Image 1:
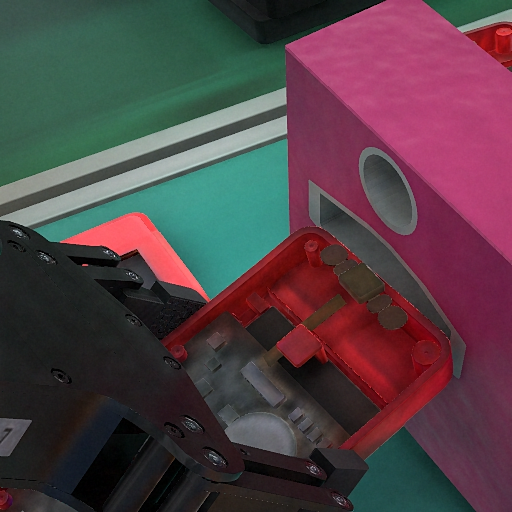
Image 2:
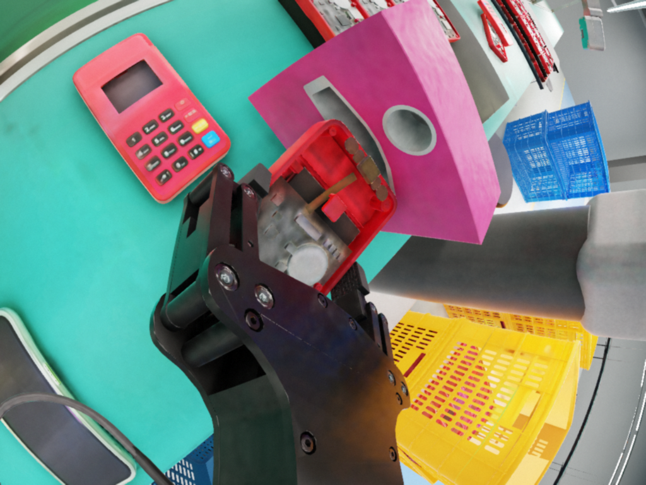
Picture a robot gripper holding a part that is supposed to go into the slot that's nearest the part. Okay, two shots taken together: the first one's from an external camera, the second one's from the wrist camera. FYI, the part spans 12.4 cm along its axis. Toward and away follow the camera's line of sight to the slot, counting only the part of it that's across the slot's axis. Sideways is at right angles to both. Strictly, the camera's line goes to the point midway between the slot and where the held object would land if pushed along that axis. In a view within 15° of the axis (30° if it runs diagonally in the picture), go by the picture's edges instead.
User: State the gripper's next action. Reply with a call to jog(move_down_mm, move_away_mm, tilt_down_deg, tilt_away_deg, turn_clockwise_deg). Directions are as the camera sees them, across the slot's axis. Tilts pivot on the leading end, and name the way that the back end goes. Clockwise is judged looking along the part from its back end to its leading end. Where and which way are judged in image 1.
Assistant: jog(-5.5, 9.6, -11, -7, 0)
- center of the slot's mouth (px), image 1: (381,267)
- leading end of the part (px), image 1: (385,287)
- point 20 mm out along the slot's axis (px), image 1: (325,297)
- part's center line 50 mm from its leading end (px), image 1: (250,401)
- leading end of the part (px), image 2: (367,161)
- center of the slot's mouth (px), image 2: (357,140)
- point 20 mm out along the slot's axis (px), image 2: (335,164)
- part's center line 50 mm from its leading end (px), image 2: (301,237)
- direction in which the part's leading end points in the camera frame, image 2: [0.64, -0.76, 0.12]
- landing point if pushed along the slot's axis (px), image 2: (373,154)
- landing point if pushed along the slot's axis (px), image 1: (402,277)
